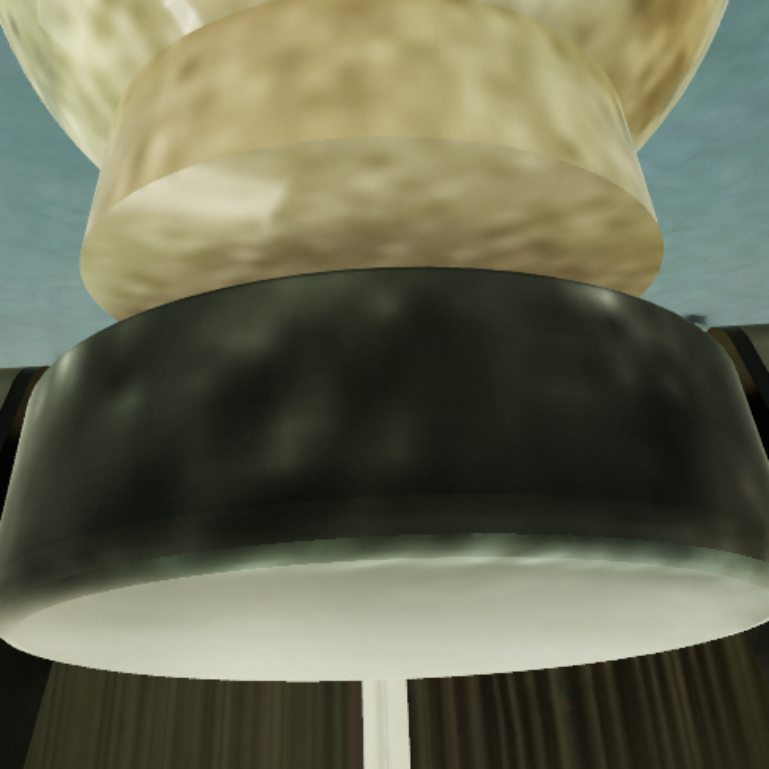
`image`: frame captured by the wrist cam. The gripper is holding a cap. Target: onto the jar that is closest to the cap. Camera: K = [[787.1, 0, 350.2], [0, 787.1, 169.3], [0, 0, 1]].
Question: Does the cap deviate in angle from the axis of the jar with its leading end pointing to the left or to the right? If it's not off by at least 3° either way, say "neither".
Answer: neither
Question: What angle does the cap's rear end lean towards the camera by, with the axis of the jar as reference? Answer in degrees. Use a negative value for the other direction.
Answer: 6.7
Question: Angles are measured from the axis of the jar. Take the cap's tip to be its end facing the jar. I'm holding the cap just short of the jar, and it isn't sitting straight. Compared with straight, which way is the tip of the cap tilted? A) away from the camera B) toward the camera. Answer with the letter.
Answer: A
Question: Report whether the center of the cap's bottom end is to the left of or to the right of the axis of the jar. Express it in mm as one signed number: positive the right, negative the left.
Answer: 0.5
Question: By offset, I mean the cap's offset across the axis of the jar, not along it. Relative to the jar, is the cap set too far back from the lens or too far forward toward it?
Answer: Too far back from the lens, 7.2 mm.
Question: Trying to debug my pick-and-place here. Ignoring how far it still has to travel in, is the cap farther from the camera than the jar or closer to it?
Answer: Farther
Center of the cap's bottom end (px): x=381, y=439
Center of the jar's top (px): x=371, y=291
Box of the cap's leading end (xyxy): [27, 263, 736, 527]
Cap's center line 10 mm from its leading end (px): x=387, y=551
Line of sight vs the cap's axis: 70.8°
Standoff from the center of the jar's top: 12.3 mm
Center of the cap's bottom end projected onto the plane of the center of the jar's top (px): x=377, y=318
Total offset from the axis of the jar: 7.2 mm
